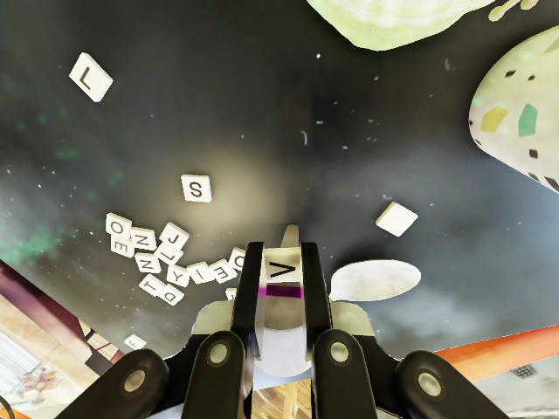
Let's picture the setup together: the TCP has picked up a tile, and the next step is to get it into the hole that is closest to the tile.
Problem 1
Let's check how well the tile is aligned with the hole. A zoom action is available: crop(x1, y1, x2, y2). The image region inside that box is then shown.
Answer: crop(230, 220, 330, 320)
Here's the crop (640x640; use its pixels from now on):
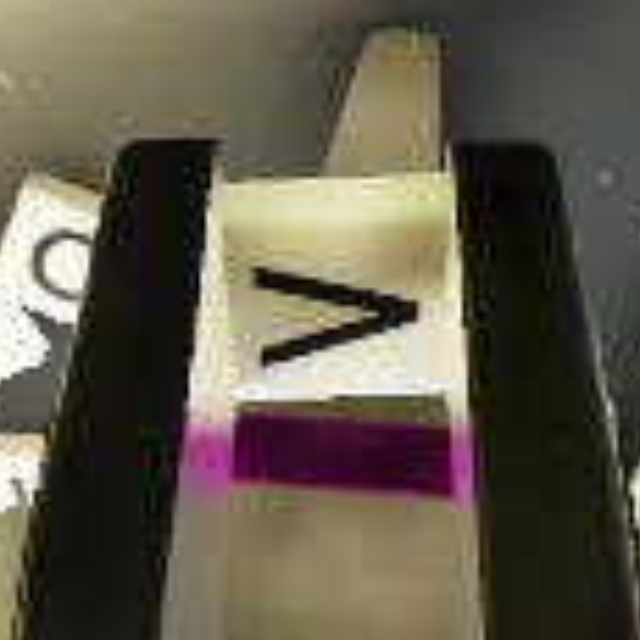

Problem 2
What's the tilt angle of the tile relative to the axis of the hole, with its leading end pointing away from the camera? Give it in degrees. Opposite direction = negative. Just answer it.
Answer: 8

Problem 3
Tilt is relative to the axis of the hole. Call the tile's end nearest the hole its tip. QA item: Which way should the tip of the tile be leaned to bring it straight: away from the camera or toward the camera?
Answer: The tip should be leaned 8° toward the camera.

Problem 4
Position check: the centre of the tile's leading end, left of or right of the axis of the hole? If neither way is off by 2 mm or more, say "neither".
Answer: neither

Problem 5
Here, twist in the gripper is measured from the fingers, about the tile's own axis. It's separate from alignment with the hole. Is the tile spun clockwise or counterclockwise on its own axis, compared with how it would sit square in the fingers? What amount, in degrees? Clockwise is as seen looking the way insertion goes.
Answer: 3 degrees counterclockwise

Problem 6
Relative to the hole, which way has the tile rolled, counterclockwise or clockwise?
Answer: Counterclockwise

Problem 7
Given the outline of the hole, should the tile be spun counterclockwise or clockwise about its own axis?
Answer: Clockwise

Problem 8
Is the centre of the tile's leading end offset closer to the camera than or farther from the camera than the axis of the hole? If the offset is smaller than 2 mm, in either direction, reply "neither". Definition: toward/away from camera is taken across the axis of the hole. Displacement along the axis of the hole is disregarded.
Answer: neither

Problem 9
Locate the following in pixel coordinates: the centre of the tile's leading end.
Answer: x=338, y=377

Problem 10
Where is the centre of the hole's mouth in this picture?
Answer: x=334, y=453

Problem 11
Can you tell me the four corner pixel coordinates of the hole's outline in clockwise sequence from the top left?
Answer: x=207, y=412, x=474, y=432, x=471, y=497, x=190, y=474

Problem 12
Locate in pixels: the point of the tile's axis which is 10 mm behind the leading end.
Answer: x=335, y=284

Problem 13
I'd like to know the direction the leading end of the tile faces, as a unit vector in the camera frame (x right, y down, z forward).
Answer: [0.03, 0.82, 0.57]

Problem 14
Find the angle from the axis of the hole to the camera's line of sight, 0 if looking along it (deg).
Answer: 44

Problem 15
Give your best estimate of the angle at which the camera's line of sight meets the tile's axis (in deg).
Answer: 38

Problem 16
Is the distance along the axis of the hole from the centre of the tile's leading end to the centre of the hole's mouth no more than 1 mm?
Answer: No

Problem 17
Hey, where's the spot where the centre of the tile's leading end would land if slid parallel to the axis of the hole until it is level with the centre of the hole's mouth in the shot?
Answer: x=341, y=448

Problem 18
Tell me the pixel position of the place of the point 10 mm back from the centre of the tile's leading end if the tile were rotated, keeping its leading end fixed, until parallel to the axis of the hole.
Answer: x=334, y=269
